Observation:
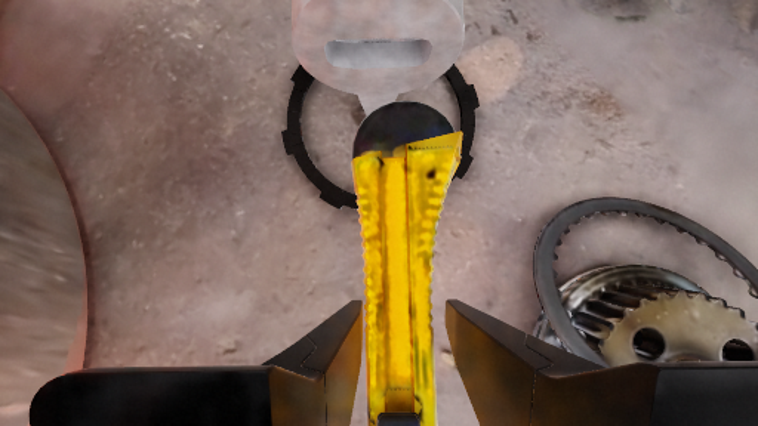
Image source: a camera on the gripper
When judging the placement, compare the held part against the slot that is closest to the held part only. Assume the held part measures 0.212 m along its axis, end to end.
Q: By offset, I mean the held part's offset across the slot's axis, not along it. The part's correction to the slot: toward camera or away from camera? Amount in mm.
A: Toward camera, 2 mm.
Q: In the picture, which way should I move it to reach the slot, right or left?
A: left
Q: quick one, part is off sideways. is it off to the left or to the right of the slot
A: to the right
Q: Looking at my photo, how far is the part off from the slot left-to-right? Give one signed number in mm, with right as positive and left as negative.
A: +10 mm
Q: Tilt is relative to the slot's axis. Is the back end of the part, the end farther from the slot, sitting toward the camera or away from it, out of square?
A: Toward the camera
